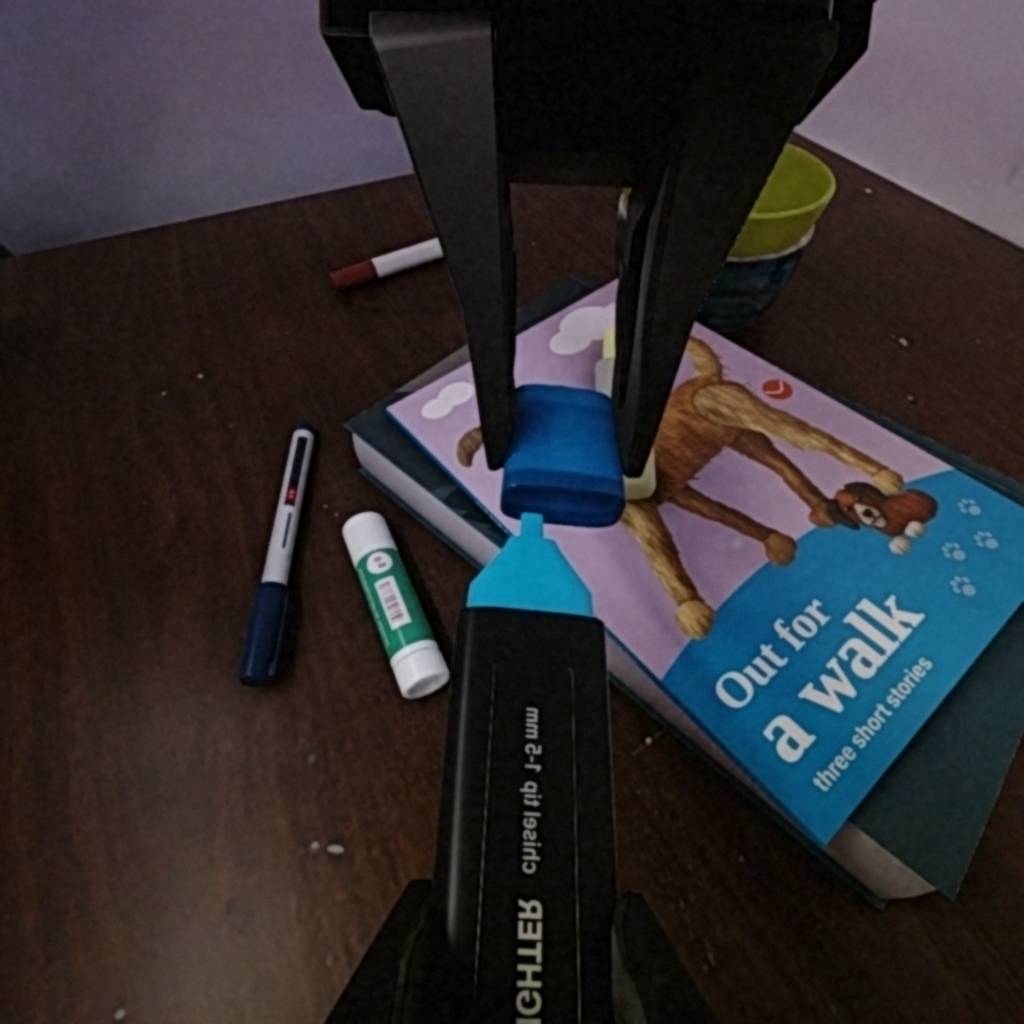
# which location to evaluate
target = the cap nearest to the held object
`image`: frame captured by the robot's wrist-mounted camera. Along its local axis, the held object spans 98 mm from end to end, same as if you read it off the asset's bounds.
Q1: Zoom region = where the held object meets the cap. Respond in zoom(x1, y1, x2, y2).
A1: zoom(360, 360, 690, 690)
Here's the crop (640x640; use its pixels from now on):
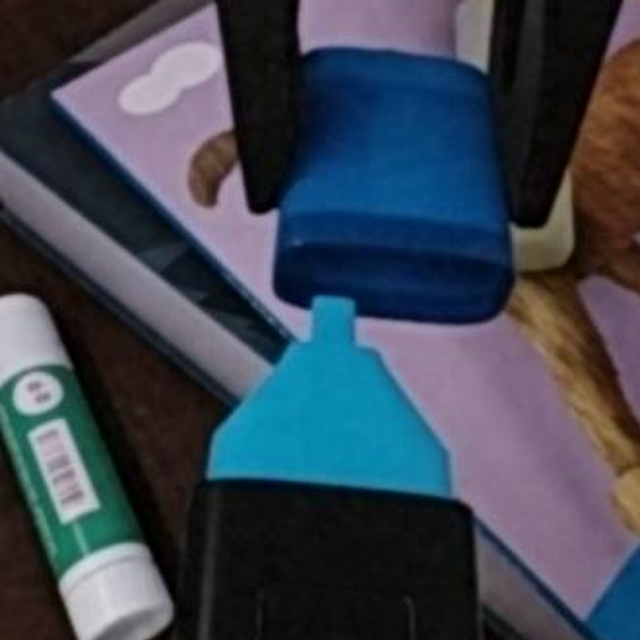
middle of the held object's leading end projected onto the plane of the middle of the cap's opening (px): (334, 274)

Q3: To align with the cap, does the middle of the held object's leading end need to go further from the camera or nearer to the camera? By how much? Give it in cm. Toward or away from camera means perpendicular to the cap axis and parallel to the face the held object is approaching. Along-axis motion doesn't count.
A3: 0.2 cm further

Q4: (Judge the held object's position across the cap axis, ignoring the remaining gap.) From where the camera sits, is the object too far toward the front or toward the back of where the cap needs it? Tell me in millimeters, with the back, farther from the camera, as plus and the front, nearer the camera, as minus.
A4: -2 mm
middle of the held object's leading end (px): (333, 297)
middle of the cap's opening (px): (392, 285)
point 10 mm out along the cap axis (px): (393, 361)
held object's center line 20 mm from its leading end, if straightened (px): (329, 463)
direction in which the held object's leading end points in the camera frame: [0.04, -0.82, 0.58]
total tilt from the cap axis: 1 degree
